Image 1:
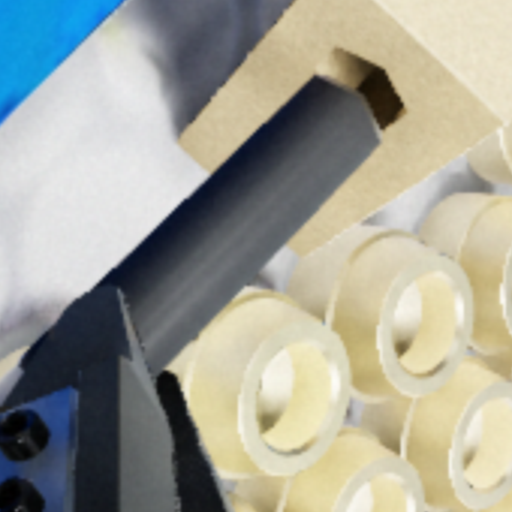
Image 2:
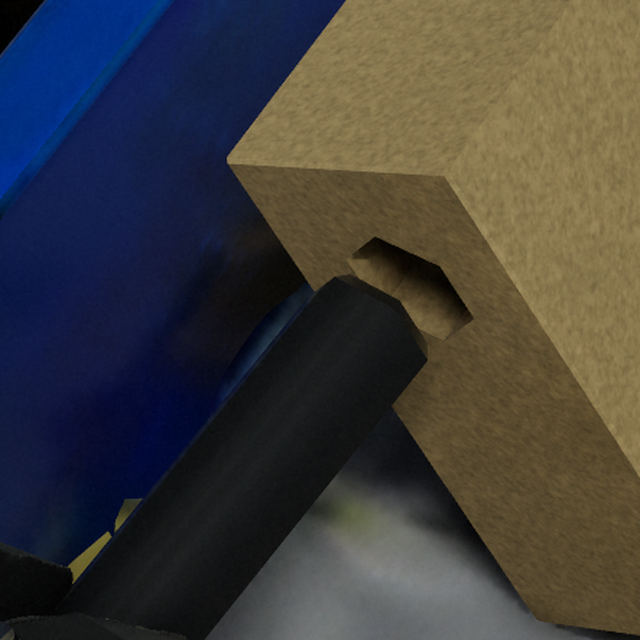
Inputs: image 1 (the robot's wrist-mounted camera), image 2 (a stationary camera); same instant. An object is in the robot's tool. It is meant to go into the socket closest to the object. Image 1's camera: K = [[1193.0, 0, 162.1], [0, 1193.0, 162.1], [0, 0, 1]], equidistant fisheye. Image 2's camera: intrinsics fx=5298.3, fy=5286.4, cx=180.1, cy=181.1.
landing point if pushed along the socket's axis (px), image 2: (404, 279)
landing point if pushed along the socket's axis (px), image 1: (365, 86)
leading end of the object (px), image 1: (344, 110)
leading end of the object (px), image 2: (377, 316)
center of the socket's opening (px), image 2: (409, 288)
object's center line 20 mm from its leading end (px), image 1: (265, 191)
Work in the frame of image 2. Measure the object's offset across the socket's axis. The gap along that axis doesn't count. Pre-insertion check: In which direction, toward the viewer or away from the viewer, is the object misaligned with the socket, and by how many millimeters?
Toward the viewer, 1.1 mm
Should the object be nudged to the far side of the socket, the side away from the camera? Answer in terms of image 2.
Yes
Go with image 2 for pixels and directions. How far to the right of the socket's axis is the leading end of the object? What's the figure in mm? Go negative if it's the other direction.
-1.2
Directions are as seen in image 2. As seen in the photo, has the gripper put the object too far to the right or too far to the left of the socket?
It has put it too far to the left.
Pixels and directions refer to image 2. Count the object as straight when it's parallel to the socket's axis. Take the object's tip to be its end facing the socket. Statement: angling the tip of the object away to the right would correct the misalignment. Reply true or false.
false
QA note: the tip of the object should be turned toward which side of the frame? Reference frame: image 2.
Left
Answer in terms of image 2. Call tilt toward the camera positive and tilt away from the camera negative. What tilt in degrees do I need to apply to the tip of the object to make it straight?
-2°
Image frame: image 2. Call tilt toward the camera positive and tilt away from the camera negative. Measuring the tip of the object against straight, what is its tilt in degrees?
+2°
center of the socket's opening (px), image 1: (360, 89)
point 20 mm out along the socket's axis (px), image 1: (289, 173)
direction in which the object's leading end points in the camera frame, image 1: [0.66, -0.62, 0.42]
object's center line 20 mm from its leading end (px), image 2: (280, 436)
